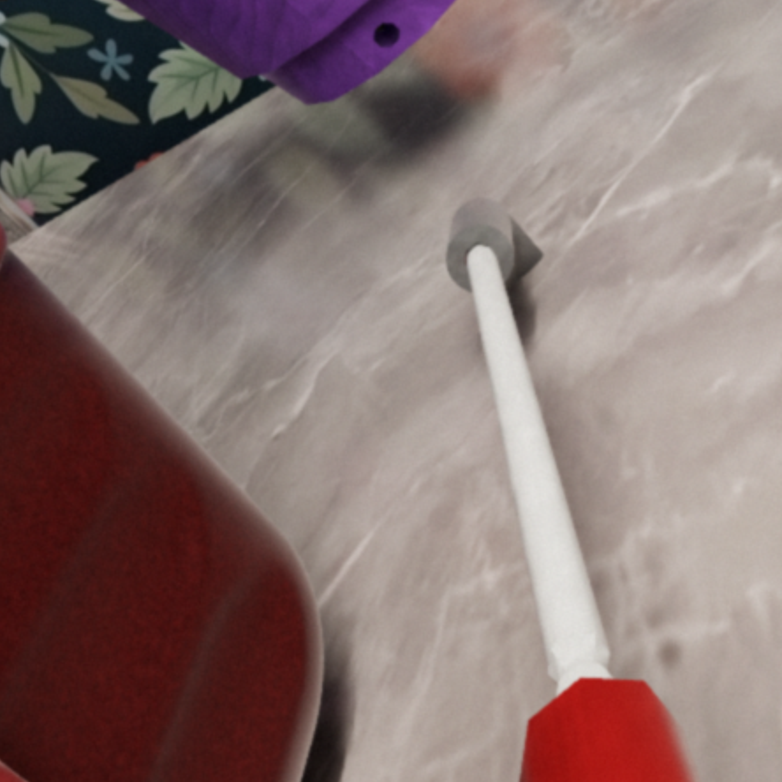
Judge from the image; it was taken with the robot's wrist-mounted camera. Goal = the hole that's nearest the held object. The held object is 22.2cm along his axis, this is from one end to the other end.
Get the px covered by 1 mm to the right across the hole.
4.5

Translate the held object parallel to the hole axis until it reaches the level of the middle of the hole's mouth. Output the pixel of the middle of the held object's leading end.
(478, 247)

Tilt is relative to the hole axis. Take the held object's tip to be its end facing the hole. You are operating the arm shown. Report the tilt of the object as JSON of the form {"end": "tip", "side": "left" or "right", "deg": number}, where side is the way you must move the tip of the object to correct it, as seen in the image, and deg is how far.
{"end": "tip", "side": "right", "deg": 5}

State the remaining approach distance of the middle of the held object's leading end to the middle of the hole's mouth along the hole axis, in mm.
Can't tell exactly when looking along the axis: roughly 0 to 26 mm. A look from the side would settle it.

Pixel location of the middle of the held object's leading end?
(478, 249)

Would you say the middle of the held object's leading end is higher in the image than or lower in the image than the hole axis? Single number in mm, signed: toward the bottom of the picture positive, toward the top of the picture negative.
-2.6

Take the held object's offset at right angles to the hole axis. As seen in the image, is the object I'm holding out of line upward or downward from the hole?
upward

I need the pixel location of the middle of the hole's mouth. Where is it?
(480, 259)

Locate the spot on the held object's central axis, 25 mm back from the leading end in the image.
(487, 286)

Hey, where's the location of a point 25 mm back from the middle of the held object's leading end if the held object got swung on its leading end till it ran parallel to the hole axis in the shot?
(477, 275)

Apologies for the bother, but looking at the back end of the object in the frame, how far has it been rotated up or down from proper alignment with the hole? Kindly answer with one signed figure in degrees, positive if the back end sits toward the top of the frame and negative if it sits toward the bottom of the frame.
-5°

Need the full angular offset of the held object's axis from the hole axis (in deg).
7
